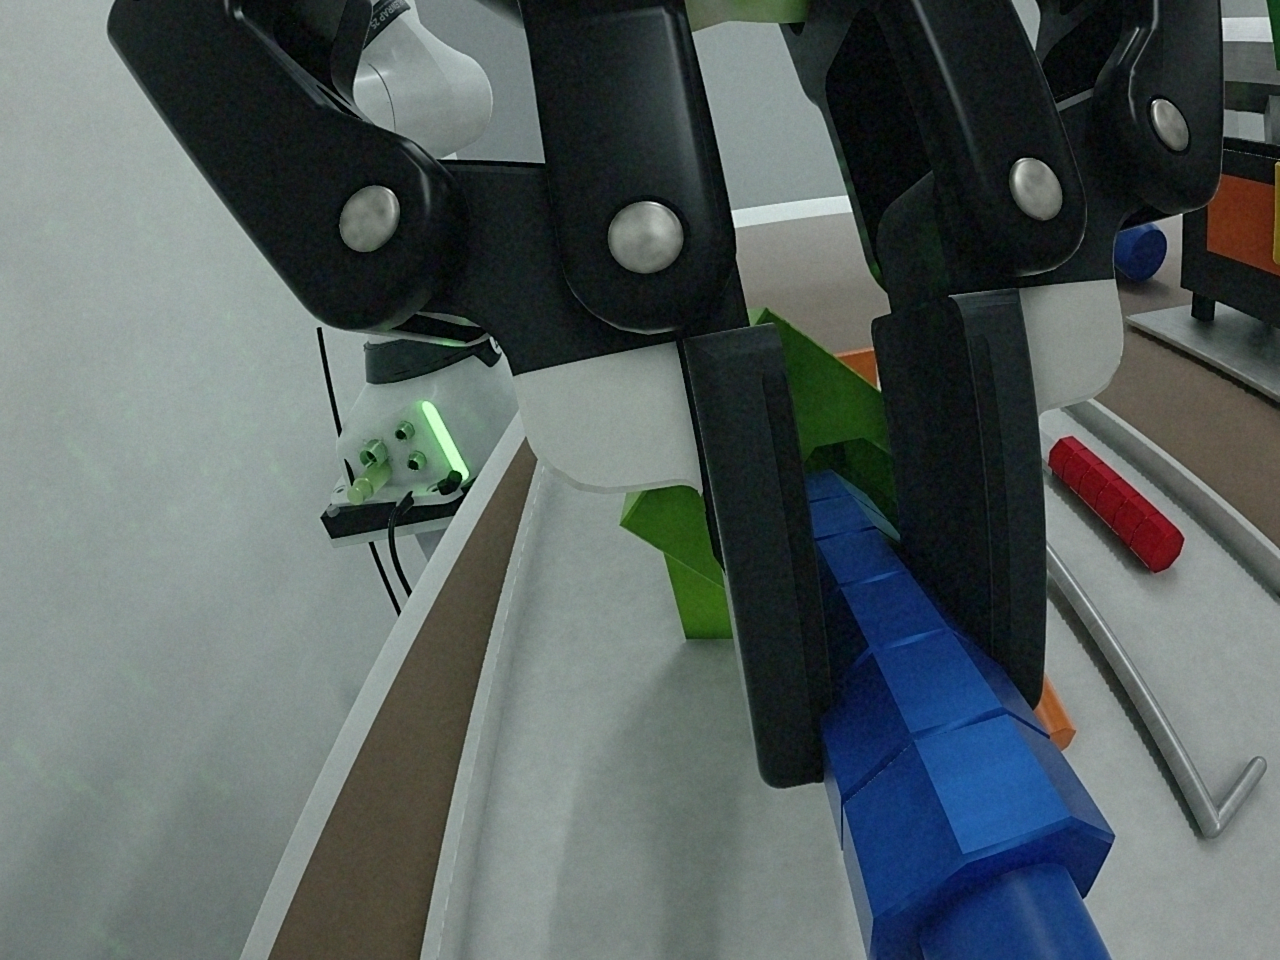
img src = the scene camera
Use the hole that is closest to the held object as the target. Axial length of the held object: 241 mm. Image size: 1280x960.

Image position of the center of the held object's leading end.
(813, 526)
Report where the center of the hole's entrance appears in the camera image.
(850, 505)
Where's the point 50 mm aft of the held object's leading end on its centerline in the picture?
(949, 802)
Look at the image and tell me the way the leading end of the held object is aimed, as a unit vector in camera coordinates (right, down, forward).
[0.04, -0.33, 0.94]
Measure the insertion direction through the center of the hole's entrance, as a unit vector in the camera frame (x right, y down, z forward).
[0.04, -0.26, 0.97]
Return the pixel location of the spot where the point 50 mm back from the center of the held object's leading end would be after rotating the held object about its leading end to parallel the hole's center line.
(966, 765)
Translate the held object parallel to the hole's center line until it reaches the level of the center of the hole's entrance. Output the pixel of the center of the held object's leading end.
(811, 523)
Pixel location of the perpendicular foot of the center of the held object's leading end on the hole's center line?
(852, 508)
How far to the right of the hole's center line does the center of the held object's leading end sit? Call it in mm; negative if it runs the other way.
-5.6
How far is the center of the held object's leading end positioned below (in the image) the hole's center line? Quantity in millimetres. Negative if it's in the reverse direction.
2.6
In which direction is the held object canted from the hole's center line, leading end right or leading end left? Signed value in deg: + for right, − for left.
0
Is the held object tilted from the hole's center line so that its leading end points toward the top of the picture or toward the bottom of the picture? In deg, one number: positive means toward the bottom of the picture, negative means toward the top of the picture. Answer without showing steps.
-4
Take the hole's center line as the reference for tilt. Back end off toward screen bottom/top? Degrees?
Toward screen bottom, 4°
